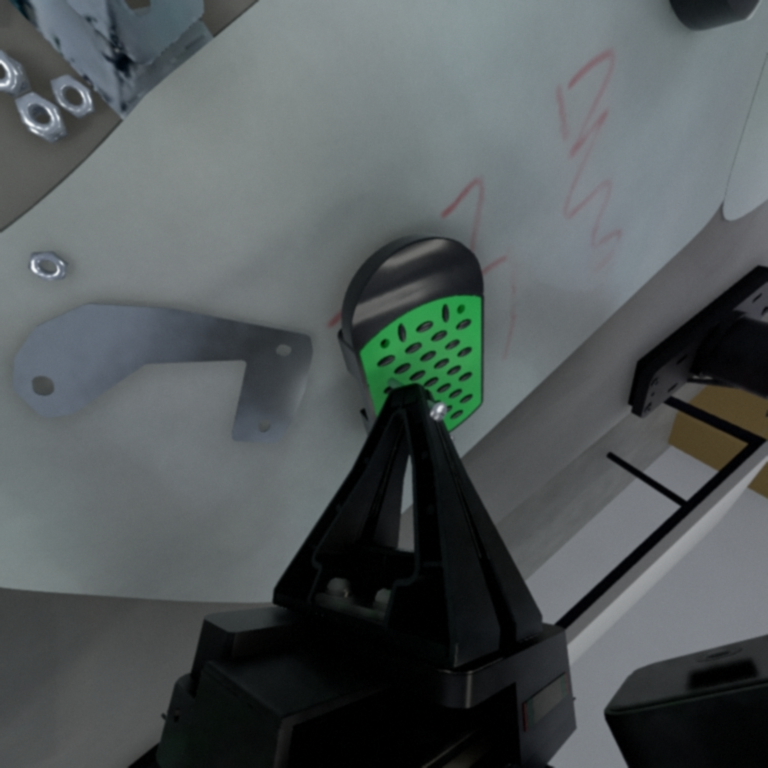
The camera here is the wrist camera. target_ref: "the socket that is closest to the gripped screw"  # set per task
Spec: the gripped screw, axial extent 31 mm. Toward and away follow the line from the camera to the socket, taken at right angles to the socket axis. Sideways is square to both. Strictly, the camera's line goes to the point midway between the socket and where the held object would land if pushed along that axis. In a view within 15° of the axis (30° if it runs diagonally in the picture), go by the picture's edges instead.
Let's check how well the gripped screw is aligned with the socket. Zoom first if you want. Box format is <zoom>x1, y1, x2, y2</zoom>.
<zoom>340, 320, 470, 450</zoom>
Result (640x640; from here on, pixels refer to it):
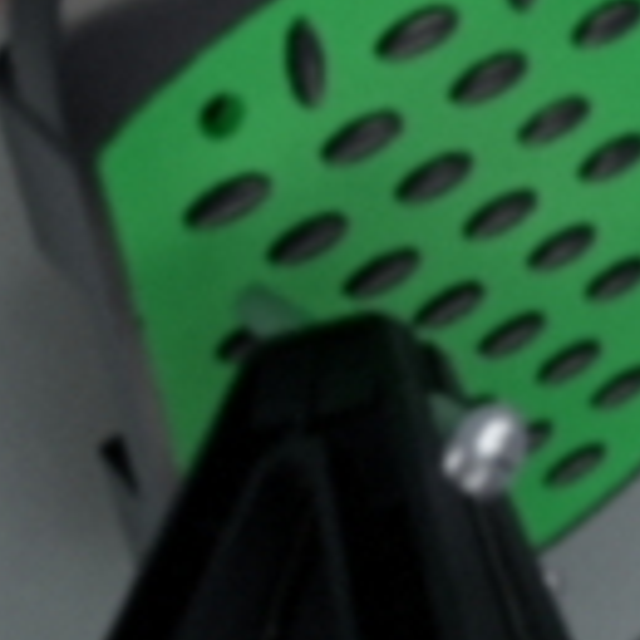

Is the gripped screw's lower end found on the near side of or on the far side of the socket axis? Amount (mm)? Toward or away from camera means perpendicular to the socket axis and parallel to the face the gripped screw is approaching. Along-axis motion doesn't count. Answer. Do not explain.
far side, 12.1 mm

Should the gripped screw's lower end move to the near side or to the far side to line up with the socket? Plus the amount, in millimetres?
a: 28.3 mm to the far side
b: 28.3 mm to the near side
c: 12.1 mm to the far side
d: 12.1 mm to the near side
d

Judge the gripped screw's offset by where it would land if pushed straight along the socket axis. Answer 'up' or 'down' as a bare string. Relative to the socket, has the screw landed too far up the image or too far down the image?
down

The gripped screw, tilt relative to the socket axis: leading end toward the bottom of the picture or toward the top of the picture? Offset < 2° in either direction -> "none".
down

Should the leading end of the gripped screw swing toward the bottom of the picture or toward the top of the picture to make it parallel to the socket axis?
up
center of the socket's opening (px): (222, 116)
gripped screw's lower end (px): (250, 303)
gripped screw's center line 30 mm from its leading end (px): (488, 457)
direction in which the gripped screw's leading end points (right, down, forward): [-0.55, -0.37, 0.74]
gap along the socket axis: 4.5 mm
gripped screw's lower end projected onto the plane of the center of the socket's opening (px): (225, 278)
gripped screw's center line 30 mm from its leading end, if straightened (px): (456, 500)
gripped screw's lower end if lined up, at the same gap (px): (249, 138)
